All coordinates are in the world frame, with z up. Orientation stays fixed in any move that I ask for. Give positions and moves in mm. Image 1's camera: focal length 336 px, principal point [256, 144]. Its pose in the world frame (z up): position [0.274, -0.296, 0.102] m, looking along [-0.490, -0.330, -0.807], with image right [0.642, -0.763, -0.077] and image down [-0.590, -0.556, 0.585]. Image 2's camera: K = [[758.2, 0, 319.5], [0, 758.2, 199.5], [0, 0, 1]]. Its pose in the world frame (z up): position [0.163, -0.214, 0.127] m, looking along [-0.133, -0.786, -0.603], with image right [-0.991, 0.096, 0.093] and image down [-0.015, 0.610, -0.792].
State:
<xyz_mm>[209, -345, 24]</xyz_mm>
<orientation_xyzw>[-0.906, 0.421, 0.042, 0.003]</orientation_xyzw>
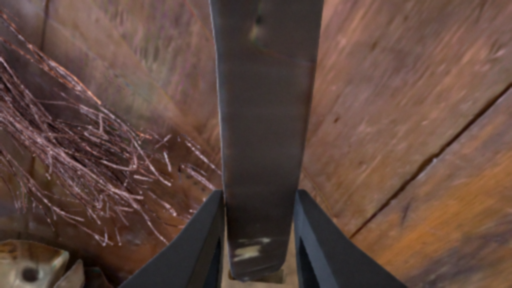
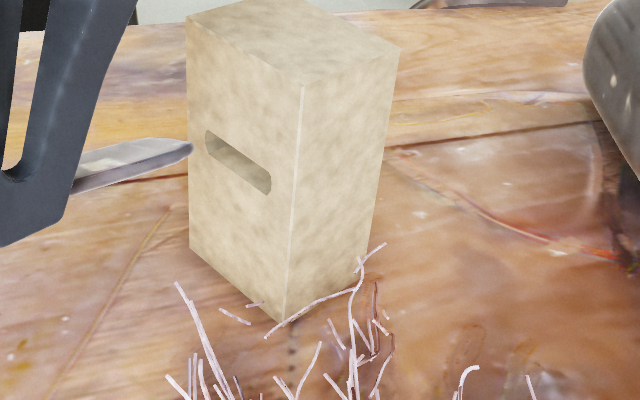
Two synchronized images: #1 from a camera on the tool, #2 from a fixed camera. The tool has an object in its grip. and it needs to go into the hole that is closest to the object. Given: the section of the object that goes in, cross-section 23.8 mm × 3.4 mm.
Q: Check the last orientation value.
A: [-0.906, 0.421, 0.042, 0.003]
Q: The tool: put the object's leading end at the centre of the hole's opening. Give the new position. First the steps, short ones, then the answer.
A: Now at [209, -345, 24]
Move by [-15, -11, -13]
x: 209 - 15 = 194
y: -345 - 11 = -356
z: 24 - 13 = 11
Answer: [194, -356, 11]
